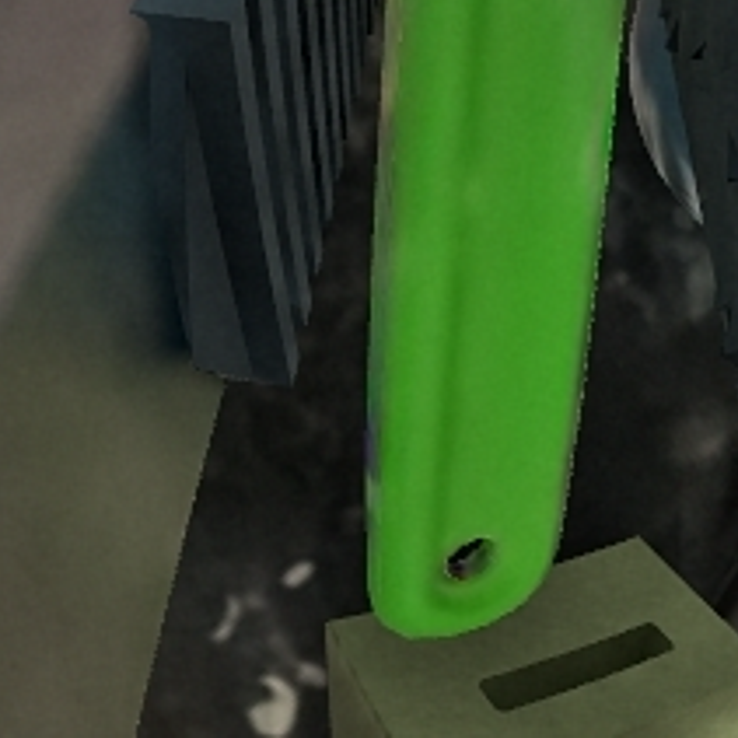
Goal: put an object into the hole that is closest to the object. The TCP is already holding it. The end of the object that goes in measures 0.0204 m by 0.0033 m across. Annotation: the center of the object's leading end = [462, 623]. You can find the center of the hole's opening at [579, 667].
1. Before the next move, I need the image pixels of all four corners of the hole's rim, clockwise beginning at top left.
[475, 681], [652, 620], [678, 647], [497, 714]
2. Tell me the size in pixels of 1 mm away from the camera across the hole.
6.3
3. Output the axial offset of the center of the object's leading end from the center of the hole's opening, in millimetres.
12.6 mm
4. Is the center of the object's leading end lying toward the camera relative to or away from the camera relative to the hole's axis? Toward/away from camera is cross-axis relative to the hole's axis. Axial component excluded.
toward
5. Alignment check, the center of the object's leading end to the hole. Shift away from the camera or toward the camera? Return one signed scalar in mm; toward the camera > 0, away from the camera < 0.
-5.2
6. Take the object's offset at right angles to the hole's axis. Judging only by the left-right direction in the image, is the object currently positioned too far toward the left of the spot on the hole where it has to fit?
Yes
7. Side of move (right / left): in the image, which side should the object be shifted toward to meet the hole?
Right
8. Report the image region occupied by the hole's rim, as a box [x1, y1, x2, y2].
[475, 620, 678, 714]
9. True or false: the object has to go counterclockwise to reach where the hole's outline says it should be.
False.
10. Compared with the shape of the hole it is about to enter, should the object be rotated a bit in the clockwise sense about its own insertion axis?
Yes
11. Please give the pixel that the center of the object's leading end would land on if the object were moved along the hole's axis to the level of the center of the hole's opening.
[457, 687]
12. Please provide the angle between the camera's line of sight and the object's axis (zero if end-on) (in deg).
43°
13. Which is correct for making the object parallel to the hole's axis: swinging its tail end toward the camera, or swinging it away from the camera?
toward
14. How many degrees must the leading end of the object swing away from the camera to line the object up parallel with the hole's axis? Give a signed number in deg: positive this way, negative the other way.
+3
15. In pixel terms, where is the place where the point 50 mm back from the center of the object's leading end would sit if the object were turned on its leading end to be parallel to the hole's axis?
[496, 218]
